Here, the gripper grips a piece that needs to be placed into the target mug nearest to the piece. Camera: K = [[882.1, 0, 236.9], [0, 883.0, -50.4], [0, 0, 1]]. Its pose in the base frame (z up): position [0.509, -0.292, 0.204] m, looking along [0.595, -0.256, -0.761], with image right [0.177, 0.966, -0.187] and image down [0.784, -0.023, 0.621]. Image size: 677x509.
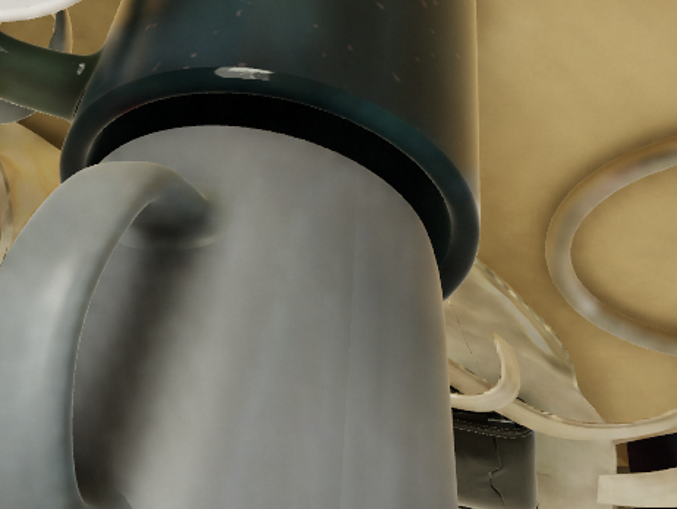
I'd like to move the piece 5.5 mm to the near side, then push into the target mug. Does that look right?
Not yet. That move goes the wrong way. Move the piece 5.5 mm to the far side. Then slide it straight in.
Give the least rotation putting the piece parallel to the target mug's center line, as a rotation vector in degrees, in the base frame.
[0, 0, 0]
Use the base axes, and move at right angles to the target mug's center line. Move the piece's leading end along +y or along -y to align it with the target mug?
-y
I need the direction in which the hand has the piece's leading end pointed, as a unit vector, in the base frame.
[0.00, 0.00, -1.00]
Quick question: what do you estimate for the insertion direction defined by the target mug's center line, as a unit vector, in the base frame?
[0.00, 0.00, -1.00]
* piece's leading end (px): (253, 240)
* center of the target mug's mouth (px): (259, 226)
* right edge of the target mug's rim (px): (452, 269)
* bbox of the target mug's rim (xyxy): [76, 94, 456, 329]
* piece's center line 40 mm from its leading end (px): (214, 435)
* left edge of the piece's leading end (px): (82, 201)
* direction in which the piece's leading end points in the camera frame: [0.19, -0.62, 0.76]
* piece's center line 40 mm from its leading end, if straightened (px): (214, 435)
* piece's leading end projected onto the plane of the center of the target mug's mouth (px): (258, 212)
